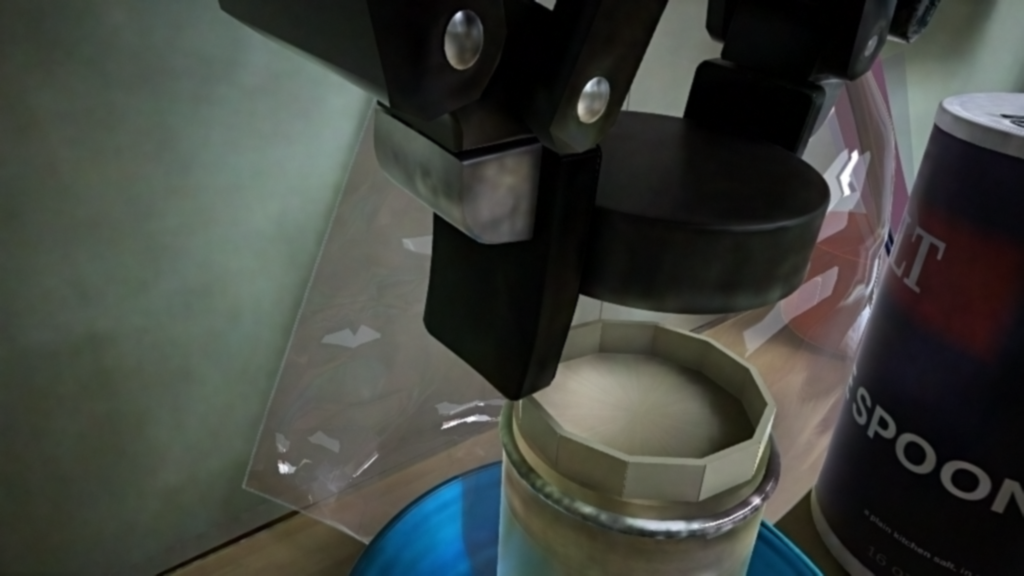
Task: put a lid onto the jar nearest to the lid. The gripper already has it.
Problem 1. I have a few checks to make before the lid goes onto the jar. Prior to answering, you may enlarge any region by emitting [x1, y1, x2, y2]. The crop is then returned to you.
[280, 0, 850, 570]
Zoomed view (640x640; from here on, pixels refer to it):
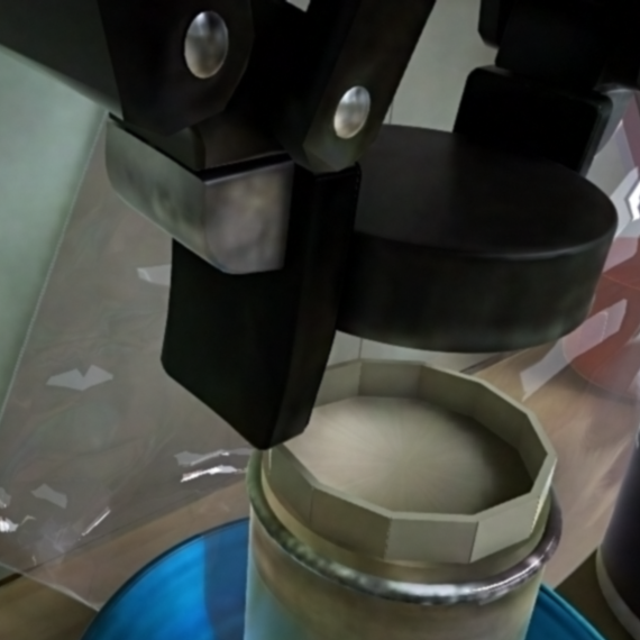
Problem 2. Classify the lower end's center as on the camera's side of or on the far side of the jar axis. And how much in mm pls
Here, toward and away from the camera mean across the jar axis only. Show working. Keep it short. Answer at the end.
Lower end at [407, 258], jar at [408, 427]
Gap along the axis ≈ 27.2 mm
Pushed straight on, it lands at [384, 419]
Its miss has a component of 3.5 px away from the camera
Scale that way ≈ 3.5 px/mm
Offset = 3.5 / 3.5 = 1.0 mm
=> far side, 1.0 mm
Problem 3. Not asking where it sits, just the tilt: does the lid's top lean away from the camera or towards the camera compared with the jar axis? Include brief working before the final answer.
Lower end at [407, 258]
10 mm back along its center line: [421, 192]
If it were straight, that would be at [417, 190]
The difference has a component of 1.0 px towards the camera
At about 2.11 px/mm, that's 1.0 / 2.11 = 0.5 mm
Its top leans asin(0.5 / 10) = 3° that way, so its lower end points away from the camera
=> towards
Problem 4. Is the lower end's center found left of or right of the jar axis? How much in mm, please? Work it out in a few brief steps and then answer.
Lower end at [407, 258], jar at [408, 427]
Gap along the axis ≈ 27.2 mm
Pushed straight on, it lands at [384, 419]
Its miss has a component of 24.5 px left
Scale that way ≈ 6.51 px/mm
Offset = 24.5 / 6.51 = 3.8 mm
=> left, 3.8 mm
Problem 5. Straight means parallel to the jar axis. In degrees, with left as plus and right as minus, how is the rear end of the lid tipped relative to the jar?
-3°
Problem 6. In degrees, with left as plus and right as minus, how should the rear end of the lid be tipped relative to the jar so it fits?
+3°
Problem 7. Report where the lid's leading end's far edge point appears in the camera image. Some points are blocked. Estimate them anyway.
[419, 199]
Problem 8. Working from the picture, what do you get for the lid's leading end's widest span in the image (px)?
365 px
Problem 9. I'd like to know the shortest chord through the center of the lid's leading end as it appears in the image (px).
149 px
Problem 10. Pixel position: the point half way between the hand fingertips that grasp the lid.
[362, 352]
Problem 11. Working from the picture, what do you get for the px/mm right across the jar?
6.6
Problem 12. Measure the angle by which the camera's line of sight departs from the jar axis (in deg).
57°
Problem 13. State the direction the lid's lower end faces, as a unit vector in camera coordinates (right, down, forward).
[-0.09, 0.86, 0.50]
